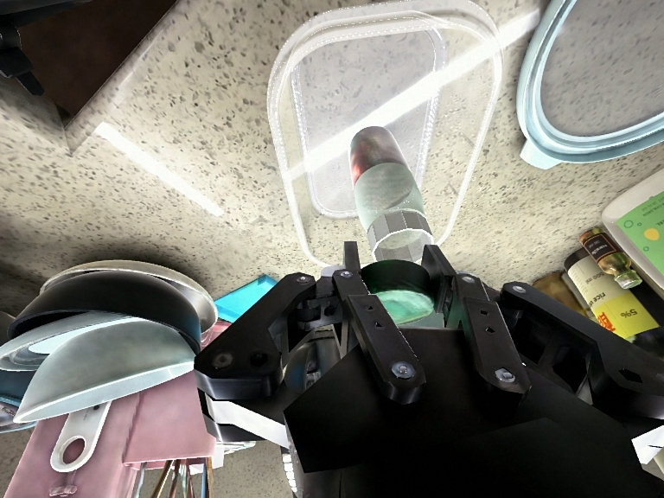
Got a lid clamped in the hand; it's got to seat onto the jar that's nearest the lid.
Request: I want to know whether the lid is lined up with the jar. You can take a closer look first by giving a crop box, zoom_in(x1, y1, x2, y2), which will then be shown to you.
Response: zoom_in(260, 150, 450, 340)
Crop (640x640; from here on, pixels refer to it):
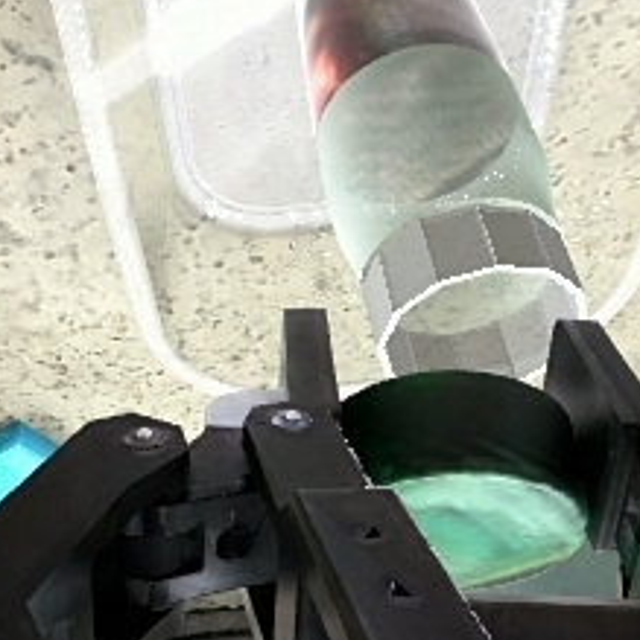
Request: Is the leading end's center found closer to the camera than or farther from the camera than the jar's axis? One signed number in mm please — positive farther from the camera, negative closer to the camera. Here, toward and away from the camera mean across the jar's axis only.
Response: 1.0
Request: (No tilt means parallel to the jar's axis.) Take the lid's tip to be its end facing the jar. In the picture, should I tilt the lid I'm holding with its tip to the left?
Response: Yes
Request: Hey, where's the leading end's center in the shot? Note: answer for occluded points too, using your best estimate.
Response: (441, 442)
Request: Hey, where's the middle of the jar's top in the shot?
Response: (482, 337)
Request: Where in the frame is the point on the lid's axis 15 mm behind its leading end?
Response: (449, 525)
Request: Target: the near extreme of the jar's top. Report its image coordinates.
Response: (466, 272)
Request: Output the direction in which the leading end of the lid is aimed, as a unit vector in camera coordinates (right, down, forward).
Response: [0.04, -0.79, 0.61]
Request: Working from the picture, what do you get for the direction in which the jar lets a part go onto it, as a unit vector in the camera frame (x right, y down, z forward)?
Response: [-0.10, -0.77, 0.63]
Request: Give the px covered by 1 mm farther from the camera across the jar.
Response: 3.4
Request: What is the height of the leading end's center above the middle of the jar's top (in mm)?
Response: 17.5 mm
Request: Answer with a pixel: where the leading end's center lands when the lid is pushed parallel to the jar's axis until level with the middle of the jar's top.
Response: (419, 358)
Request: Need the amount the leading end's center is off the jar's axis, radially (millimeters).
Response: 11.2 mm
